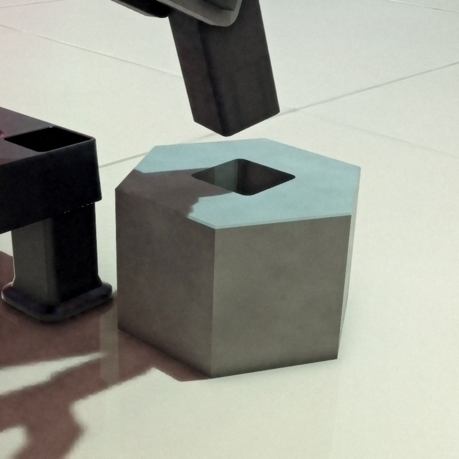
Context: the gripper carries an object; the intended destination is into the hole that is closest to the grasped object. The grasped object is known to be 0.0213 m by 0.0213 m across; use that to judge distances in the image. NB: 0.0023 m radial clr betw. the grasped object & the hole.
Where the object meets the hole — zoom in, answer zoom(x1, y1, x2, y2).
zoom(140, 10, 380, 250)
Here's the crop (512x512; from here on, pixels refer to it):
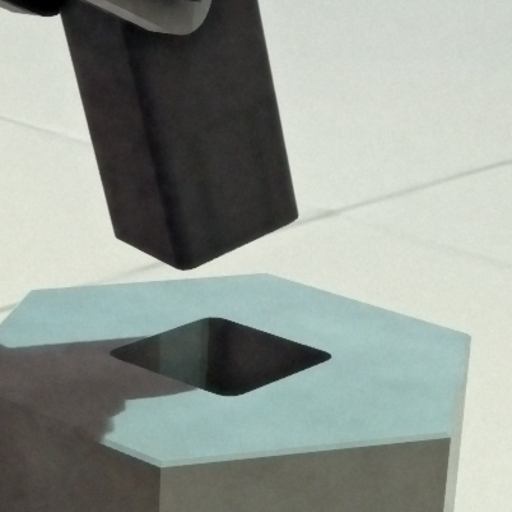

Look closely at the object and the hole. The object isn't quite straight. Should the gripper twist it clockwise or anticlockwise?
anticlockwise

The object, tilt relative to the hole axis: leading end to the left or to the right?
Right

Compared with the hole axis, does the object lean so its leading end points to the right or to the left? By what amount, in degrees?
Right, 13°

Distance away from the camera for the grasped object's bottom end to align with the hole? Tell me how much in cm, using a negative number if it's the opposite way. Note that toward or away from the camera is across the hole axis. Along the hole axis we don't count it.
+0.35

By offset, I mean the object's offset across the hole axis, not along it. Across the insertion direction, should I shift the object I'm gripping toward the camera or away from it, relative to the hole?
I should shift it away from the camera.

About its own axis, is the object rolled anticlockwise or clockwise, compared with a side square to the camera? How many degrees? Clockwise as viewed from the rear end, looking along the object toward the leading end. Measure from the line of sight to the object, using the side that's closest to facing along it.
Anticlockwise, 28°

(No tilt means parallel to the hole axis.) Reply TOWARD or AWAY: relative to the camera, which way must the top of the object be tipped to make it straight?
AWAY

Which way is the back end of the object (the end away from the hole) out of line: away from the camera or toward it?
Toward it
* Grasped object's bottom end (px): x=206, y=227
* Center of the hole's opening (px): x=221, y=354
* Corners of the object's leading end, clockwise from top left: x=109, y=236, x=226, y=184, x=305, y=217, x=184, y=274
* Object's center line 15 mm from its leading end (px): x=185, y=132
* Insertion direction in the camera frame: [-0.03, 0.91, 0.41]
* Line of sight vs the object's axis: 66°
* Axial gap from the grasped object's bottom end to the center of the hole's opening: 2.12 cm
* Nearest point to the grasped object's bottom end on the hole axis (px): x=226, y=221
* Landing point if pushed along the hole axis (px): x=200, y=362
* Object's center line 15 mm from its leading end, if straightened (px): x=209, y=126
